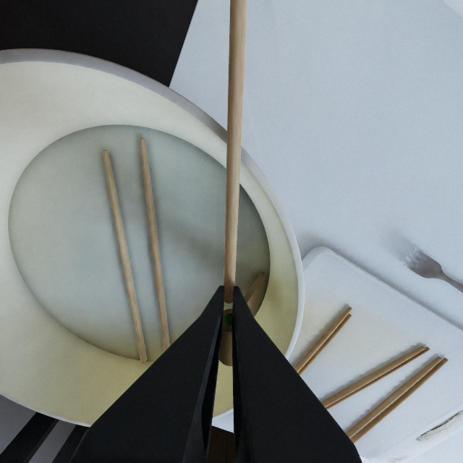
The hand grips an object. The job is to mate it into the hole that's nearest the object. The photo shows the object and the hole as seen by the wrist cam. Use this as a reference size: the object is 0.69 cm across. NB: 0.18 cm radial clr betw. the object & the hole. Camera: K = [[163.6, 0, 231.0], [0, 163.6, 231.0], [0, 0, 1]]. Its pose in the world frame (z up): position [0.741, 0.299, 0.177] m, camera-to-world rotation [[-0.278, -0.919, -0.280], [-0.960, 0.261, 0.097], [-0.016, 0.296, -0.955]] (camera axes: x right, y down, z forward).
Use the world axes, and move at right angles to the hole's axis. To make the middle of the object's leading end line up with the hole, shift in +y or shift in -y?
-y

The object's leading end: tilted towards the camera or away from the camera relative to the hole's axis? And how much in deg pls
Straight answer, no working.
0.1 deg away

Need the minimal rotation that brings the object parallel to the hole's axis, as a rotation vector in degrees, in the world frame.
[0, 0, 0]

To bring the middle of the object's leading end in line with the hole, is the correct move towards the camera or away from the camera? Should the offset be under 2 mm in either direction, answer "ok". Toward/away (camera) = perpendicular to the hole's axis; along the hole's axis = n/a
ok

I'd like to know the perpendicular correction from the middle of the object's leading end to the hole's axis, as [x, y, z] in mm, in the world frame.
[-0.7, -2.2, -0.1]

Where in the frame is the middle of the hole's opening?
(231, 319)

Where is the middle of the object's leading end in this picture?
(228, 300)

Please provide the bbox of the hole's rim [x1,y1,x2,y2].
[223, 313, 239, 325]

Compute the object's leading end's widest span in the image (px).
11

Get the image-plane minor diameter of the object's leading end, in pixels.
8

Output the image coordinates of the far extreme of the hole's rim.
(231, 313)

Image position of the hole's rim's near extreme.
(231, 325)

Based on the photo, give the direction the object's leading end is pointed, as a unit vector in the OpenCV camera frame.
[-0.03, 0.95, 0.30]

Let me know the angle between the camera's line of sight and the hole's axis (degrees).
44.6

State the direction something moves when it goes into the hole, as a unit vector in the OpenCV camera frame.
[-0.03, 0.95, 0.30]

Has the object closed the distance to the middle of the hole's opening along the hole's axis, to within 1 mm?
no

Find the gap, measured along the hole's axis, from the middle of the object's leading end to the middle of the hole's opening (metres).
0.015

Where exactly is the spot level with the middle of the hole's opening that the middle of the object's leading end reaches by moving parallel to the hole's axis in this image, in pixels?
(228, 319)

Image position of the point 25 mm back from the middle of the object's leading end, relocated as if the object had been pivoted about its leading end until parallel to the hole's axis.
(229, 265)
